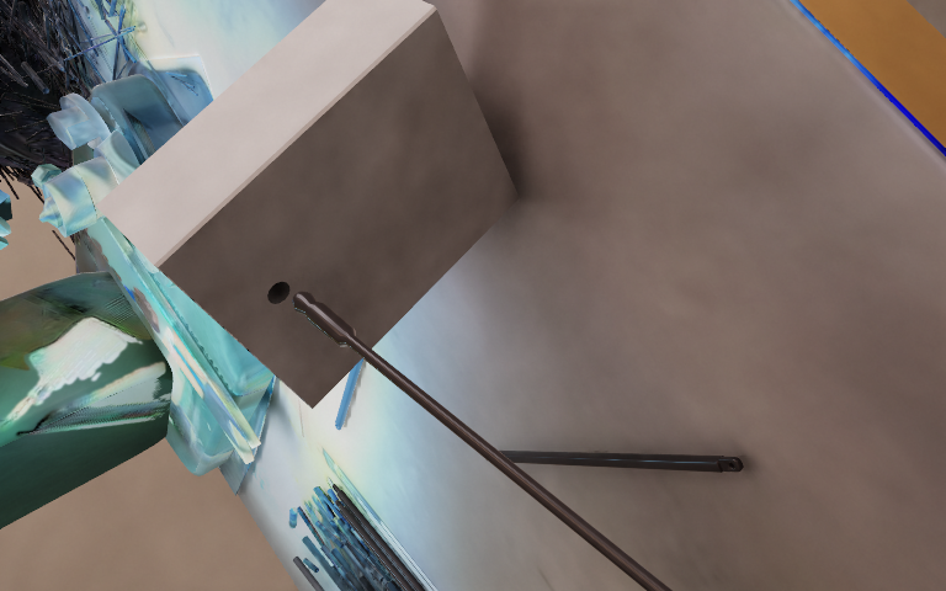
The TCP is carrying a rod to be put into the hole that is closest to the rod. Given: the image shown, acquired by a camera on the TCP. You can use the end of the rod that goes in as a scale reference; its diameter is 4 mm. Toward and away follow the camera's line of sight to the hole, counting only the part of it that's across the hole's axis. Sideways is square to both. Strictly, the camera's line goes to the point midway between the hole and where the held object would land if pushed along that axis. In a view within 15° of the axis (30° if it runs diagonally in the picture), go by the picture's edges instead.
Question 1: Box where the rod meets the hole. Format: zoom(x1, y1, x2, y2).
zoom(180, 140, 430, 390)
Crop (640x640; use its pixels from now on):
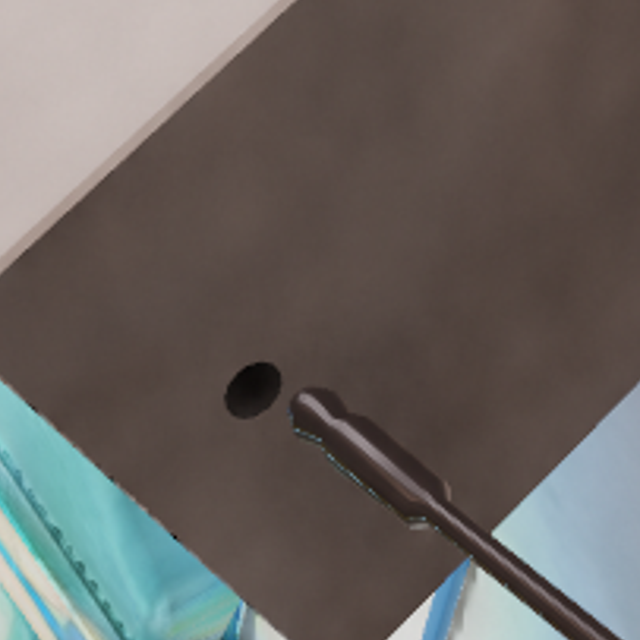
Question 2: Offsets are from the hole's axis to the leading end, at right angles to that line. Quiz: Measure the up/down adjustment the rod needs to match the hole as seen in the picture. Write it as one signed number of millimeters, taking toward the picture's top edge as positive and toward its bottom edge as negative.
-2 mm
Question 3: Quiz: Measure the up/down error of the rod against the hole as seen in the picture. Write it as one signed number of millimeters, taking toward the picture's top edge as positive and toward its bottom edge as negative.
+2 mm
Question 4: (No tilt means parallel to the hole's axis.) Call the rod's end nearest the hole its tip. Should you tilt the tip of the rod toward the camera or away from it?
away
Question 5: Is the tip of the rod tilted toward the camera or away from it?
toward
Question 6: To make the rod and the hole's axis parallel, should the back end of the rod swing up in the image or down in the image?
Down
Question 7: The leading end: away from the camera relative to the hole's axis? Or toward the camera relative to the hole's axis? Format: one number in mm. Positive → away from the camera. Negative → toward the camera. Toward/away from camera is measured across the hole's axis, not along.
-8
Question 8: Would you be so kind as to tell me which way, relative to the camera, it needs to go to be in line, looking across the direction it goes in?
Away from the camera
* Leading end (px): [302, 402]
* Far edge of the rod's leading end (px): [316, 415]
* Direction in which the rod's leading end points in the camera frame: [-0.69, -0.47, 0.55]
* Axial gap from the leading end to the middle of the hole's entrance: 12 mm
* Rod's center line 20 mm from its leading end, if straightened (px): [483, 561]
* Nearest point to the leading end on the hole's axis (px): [350, 476]
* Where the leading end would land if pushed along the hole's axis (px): [203, 316]
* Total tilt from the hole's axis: 3°
